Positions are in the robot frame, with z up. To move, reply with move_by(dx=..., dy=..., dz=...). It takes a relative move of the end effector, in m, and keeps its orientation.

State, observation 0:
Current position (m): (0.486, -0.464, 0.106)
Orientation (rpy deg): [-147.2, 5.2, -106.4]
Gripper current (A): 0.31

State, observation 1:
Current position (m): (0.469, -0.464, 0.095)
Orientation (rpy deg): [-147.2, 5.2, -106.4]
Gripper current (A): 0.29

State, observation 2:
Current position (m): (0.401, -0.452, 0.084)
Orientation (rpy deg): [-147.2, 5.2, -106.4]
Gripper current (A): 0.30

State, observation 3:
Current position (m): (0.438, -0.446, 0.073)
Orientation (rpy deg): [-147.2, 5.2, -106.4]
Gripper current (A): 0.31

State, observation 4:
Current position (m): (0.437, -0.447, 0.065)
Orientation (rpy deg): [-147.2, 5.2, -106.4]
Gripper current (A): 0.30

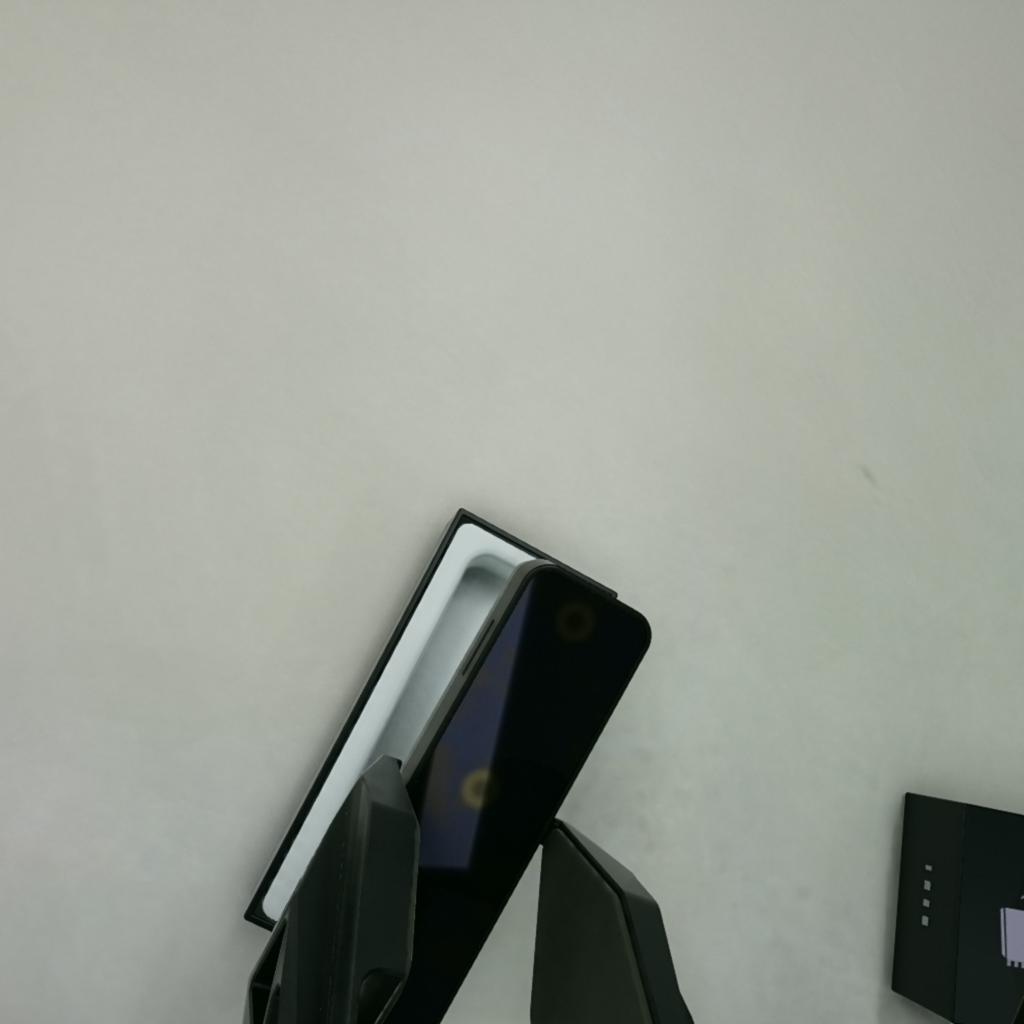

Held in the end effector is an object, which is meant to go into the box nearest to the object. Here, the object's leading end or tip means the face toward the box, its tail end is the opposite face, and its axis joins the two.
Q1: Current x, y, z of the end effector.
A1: (0.437, -0.447, 0.065)

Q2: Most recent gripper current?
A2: 0.30 A

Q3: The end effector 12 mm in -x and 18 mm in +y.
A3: move_by(dx=-0.012, dy=0.018, dz=0.000)

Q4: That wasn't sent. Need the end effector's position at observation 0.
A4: (0.486, -0.464, 0.106)
